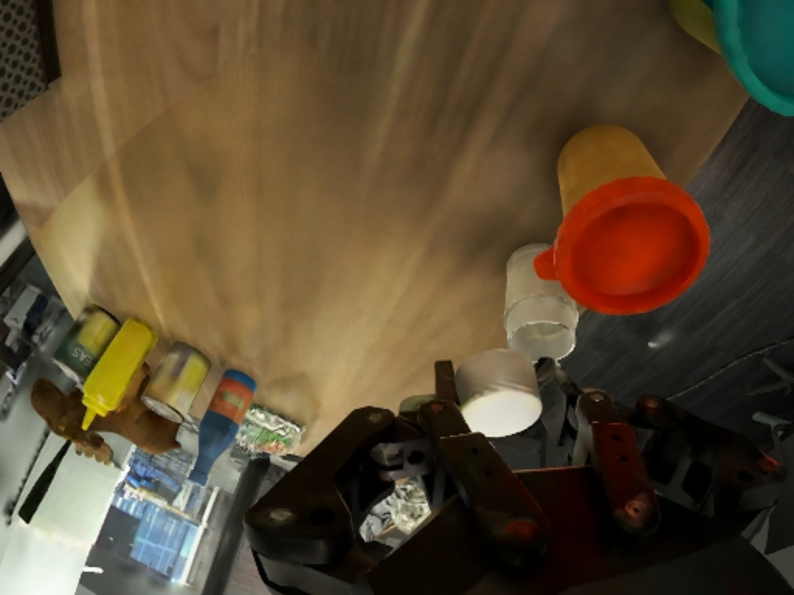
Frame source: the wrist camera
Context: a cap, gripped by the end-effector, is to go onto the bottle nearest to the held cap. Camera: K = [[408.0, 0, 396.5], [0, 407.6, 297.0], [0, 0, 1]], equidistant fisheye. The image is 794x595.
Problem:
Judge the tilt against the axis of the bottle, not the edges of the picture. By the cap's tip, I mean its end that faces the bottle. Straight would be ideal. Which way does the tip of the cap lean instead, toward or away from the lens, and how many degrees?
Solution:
Away from the lens, 6°
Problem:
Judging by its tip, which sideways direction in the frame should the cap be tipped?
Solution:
Right
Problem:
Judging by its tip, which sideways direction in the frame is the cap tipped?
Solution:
Left
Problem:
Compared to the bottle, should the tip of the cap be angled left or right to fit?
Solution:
Right.
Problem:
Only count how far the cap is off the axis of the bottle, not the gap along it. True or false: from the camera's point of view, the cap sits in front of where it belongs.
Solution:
False
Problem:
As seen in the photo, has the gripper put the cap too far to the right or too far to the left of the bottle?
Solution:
It has put it too far to the left.
